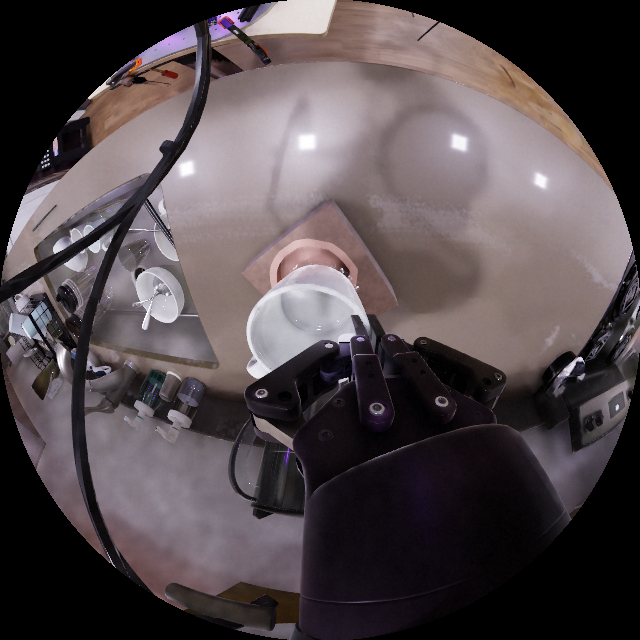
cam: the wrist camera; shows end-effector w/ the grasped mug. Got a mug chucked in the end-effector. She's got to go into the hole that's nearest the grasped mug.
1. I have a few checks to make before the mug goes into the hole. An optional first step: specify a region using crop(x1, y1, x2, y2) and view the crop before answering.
crop(230, 210, 420, 400)
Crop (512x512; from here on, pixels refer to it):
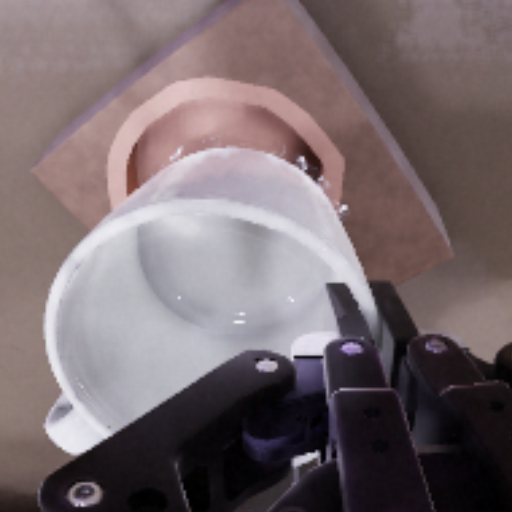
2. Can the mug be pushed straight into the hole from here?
Not yet. Swing the mug's rear end 8° away from the camera, pivoting on its leading end. Shift the mug 8 mm left. Then push it straight in.
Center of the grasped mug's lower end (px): (236, 243)
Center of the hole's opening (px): (223, 193)
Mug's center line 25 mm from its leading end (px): (229, 278)
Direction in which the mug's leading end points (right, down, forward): [0.08, -0.52, 0.85]
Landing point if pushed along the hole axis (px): (243, 198)
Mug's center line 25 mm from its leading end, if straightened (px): (230, 287)
